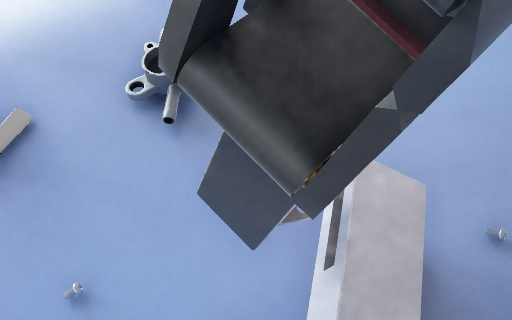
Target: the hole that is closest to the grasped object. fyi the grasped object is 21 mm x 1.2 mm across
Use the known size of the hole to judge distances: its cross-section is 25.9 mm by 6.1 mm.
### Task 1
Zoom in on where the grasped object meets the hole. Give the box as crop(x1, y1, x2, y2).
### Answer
crop(260, 160, 410, 310)
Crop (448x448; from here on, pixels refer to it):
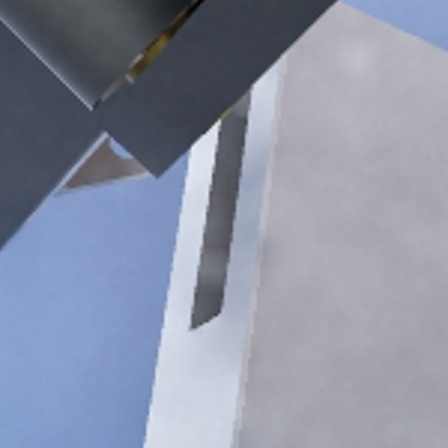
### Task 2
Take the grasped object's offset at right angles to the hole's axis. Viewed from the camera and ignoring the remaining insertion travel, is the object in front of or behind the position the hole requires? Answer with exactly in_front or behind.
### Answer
in_front
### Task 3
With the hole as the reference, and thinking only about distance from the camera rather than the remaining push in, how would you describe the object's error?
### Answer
Closer to the camera than the target
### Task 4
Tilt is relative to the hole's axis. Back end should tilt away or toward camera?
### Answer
toward
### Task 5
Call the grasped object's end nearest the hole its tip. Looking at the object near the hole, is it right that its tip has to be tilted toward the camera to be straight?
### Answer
No
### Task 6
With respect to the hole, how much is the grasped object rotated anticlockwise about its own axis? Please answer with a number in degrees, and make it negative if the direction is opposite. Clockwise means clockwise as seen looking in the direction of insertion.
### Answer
1
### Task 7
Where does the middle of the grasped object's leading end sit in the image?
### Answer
[162, 158]
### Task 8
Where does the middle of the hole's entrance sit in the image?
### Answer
[221, 203]
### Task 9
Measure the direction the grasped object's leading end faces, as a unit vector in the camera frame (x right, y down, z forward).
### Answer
[0.93, 0.34, -0.09]
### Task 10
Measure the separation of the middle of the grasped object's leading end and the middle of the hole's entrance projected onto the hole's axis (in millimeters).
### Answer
8 mm
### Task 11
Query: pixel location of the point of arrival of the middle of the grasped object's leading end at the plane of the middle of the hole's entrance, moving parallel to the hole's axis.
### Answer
[234, 189]
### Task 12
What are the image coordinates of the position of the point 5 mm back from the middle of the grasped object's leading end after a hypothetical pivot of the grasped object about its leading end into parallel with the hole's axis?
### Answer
[117, 139]
